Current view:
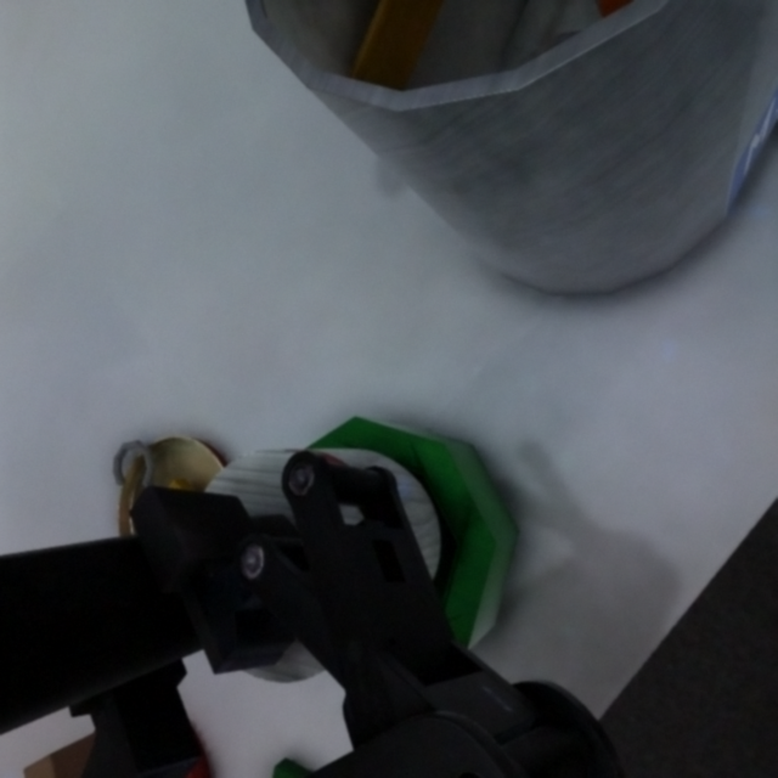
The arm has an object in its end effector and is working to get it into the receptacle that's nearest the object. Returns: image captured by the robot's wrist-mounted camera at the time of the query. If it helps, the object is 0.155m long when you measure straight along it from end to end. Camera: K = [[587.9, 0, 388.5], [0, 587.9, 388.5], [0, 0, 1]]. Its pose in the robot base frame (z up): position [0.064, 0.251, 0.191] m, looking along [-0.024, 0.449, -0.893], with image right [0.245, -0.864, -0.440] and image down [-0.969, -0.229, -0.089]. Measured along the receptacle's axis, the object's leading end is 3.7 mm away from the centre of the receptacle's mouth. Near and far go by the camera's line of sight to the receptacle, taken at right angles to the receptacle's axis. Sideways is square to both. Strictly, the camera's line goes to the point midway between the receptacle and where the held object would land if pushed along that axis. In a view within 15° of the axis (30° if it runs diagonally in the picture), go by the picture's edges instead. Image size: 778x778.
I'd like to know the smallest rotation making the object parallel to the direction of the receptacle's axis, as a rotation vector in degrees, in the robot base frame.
[0, 0, 0]
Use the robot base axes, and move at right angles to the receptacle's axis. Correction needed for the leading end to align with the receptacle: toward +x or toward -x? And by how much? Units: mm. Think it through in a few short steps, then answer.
Move toward the bottom of the picture ≈ 3.5 mm, along [-0.83, -0.56, 0.00]
Move away from the viewer ≈ 3.2 mm, along [-0.56, 0.83, 0.00]
x: 3.5 × -0.83 + 3.2 × -0.56 = -4.7 mm
=> 4.7 mm -x
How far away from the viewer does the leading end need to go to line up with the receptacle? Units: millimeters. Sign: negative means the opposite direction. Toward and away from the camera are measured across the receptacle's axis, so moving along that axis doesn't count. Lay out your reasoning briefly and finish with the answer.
Leading end at (365, 536), receptacle at (365, 548)
Gap along the axis ≈ 3.7 mm
Pushed straight in, it lands at (371, 534)
Its miss has a component of 9.1 px toward the viewer
Scale that way ≈ 2.86 px/mm
Offset = 9.1 / 2.86 = 3.2 mm
=> 3.2
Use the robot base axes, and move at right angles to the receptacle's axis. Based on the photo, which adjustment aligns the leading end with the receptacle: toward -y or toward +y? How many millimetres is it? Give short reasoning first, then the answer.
Move toward the bottom of the picture ≈ 3.5 mm, along [-0.83, -0.56, 0.00]
Move away from the viewer ≈ 3.2 mm, along [-0.56, 0.83, 0.00]
y: 3.5 × -0.56 + 3.2 × 0.83 = 0.7 mm
=> 0.7 mm +y
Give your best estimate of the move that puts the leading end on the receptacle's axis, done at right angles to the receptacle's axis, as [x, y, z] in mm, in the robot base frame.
[-4.6, 0.7, 0.0]
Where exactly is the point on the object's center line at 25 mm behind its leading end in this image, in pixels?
(319, 549)
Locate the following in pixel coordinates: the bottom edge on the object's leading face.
(388, 620)
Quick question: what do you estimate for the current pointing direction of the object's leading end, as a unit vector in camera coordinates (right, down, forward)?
[0.44, 0.09, 0.89]
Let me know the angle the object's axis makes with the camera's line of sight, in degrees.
30
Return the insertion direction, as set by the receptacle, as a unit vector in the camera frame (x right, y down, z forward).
[0.44, 0.09, 0.89]
